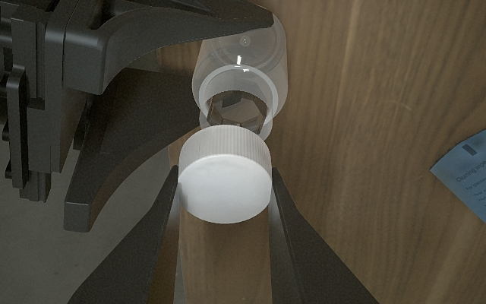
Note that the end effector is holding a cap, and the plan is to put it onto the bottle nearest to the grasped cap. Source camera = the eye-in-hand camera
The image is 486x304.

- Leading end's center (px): (225, 160)
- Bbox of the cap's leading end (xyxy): [179, 124, 270, 193]
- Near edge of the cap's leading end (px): (229, 124)
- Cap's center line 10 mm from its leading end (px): (225, 177)
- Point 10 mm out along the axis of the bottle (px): (235, 132)
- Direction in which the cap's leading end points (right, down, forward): [-0.02, -0.64, 0.77]
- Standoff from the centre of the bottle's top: 2.26 cm
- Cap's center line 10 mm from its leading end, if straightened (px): (223, 177)
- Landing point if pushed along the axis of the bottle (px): (229, 127)
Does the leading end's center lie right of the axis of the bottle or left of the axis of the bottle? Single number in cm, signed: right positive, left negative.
-0.27
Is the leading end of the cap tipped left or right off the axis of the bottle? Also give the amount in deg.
4 deg left
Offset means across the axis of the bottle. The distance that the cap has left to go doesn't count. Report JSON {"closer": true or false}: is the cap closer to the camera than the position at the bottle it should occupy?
{"closer": false}
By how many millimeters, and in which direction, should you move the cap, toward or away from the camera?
5.5 mm toward the camera
